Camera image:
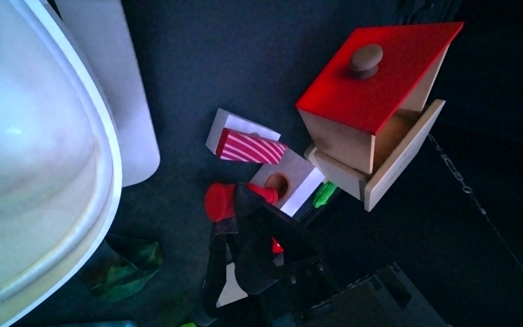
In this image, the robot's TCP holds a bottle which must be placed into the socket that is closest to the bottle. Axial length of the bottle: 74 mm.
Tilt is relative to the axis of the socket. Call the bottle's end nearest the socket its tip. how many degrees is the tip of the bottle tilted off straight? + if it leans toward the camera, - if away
+5°
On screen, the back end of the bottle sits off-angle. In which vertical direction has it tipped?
Down
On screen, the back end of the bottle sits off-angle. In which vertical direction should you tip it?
Up
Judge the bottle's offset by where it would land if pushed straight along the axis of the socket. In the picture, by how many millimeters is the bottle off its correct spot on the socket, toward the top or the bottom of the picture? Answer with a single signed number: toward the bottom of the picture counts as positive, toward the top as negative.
+11.8 mm
